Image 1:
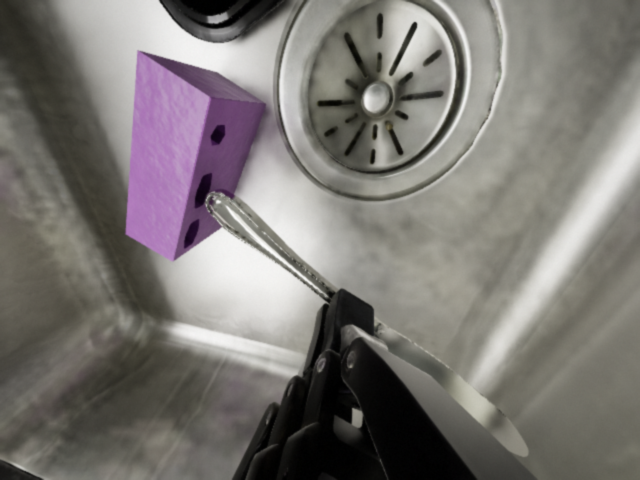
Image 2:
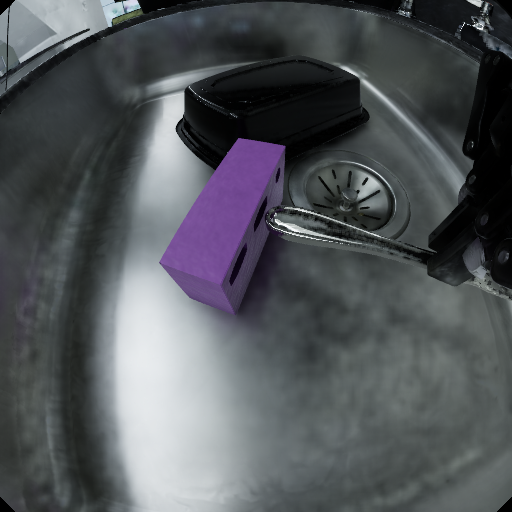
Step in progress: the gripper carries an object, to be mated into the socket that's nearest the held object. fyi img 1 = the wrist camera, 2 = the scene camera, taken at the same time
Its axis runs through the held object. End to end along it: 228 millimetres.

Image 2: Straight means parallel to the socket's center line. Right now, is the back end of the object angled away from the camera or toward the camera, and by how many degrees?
Toward the camera, 8 degrees

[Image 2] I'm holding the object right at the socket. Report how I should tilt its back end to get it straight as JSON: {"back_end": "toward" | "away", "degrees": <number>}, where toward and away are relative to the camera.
{"back_end": "away", "degrees": 8}

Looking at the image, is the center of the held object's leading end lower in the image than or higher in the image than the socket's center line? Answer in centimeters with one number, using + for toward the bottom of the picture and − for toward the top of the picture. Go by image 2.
0.10

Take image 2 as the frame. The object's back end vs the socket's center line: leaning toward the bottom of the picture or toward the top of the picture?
up
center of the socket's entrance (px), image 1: (203, 191)
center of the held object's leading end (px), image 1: (208, 195)
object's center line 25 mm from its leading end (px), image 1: (242, 222)
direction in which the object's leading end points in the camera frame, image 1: [-0.78, -0.63, 0.02]
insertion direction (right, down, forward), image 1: [-0.85, -0.53, -0.06]
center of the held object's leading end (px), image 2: (266, 216)
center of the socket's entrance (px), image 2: (260, 213)
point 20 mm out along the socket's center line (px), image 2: (295, 222)
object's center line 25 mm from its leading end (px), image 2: (309, 226)
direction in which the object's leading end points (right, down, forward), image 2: [-0.90, -0.26, 0.34]
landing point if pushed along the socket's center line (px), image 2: (260, 215)
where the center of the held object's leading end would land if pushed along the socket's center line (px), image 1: (203, 192)

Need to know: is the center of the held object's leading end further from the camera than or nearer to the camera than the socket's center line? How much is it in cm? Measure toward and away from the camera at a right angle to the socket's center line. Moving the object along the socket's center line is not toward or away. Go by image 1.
0.10 cm further
